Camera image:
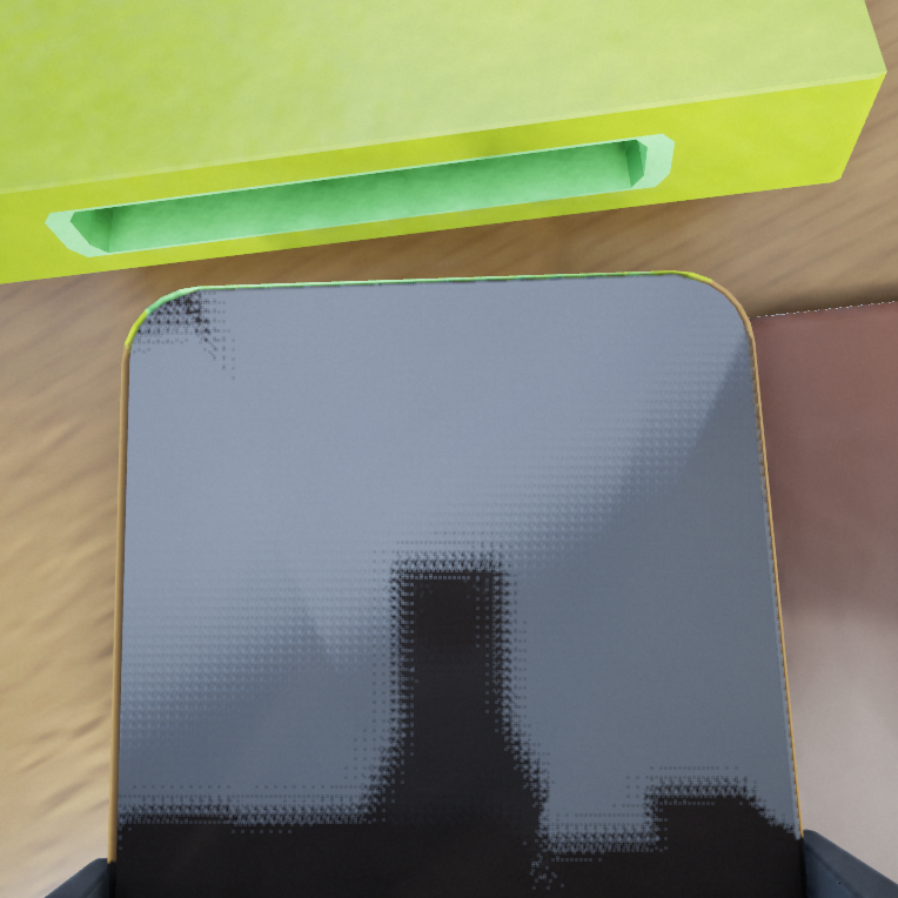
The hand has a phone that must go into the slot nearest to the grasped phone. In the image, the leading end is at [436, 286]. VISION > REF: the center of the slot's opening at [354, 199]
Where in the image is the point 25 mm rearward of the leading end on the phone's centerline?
[444, 490]
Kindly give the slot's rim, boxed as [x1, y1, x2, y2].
[71, 144, 647, 249]
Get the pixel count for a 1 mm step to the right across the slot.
7.7
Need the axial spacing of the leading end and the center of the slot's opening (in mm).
14.9
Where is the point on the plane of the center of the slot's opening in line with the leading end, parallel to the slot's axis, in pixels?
[431, 187]
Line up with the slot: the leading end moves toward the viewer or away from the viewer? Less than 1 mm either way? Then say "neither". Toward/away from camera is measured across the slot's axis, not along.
away
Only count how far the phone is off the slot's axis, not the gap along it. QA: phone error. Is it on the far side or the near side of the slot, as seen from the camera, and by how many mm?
Near side, 2.2 mm
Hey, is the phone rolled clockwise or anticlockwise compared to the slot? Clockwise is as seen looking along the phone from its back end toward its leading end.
clockwise
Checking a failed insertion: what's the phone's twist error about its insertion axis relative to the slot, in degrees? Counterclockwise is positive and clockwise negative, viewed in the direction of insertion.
-7°
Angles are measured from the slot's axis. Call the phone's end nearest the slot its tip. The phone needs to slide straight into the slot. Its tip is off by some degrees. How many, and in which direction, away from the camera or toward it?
13 degrees, toward the camera.
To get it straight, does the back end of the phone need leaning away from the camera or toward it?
Toward the camera
